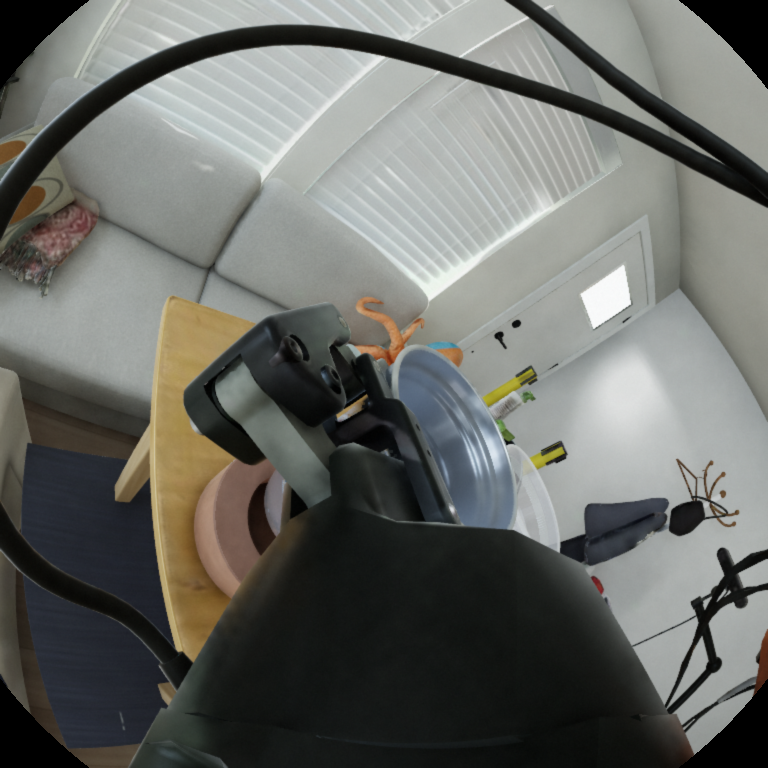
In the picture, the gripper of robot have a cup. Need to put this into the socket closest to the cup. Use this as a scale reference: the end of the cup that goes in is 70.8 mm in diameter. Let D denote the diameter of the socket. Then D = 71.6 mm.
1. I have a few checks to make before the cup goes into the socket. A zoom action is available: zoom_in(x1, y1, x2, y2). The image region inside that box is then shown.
zoom_in(170, 360, 490, 680)
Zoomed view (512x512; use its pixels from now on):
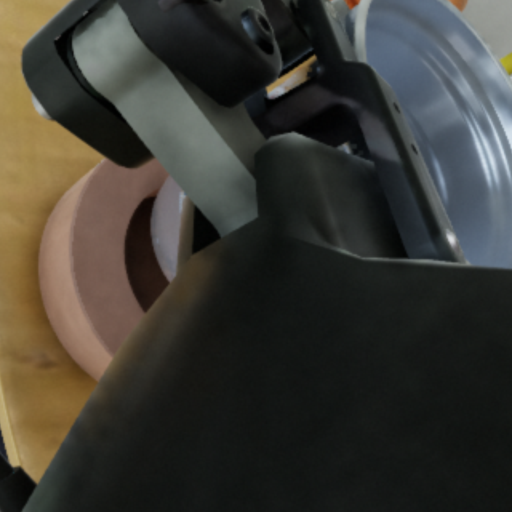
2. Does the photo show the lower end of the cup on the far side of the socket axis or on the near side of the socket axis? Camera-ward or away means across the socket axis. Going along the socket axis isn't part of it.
Far side
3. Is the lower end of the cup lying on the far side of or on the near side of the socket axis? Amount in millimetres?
Far side, 9.4 mm
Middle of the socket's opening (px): [203, 263]
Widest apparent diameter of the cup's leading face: 157 px
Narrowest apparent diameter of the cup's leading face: 123 px
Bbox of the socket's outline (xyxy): [124, 181, 270, 349]
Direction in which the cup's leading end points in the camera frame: [-0.72, 0.48, 0.51]
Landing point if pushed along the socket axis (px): [213, 241]
